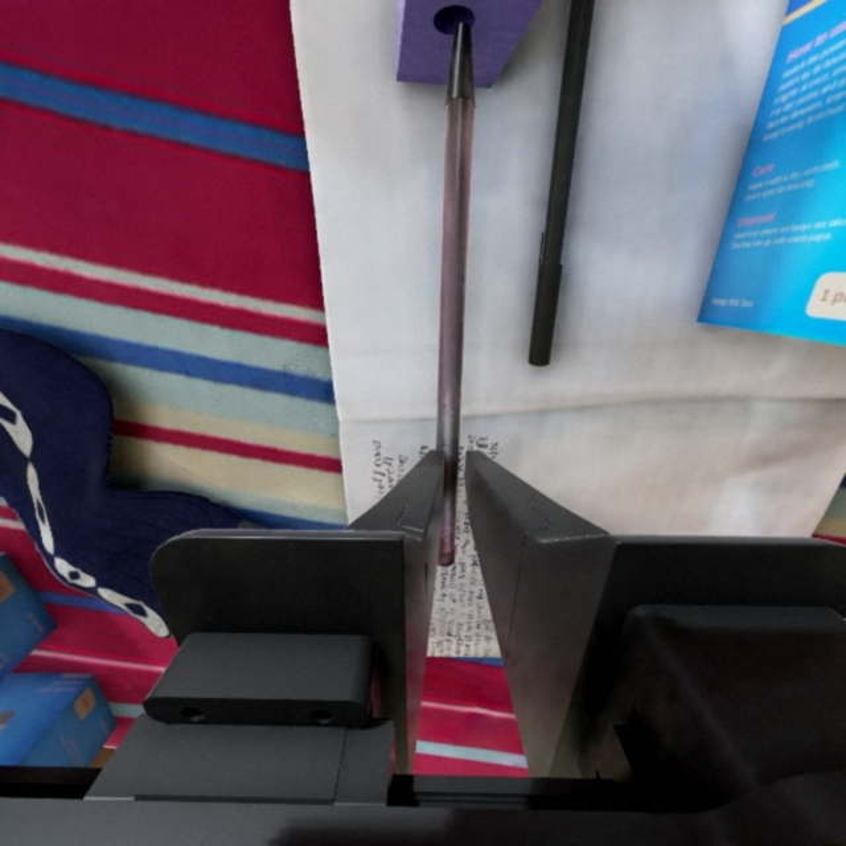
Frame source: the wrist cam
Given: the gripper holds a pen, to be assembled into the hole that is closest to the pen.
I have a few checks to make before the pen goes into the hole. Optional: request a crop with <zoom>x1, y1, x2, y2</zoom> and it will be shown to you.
<zoom>330, 0, 540, 210</zoom>
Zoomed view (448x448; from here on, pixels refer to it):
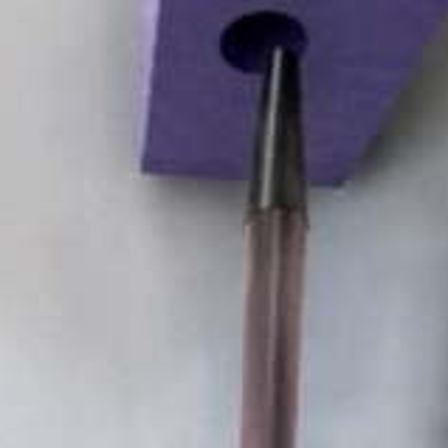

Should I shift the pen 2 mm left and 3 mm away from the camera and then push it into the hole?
No. Swing the pen's back end 9° away from the camera, pivoting on its leading end. Then make that move, and slide it straight in.

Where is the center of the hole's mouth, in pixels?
(263, 44)

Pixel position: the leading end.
(282, 53)

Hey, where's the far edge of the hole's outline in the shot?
(263, 75)

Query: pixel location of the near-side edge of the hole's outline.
(264, 10)

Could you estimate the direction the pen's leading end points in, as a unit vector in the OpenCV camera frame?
[0.02, -0.97, -0.23]

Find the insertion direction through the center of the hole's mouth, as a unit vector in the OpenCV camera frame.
[0.00, -0.92, -0.38]

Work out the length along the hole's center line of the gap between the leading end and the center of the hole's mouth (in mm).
2 mm

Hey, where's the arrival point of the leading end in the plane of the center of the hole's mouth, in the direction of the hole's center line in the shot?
(283, 24)
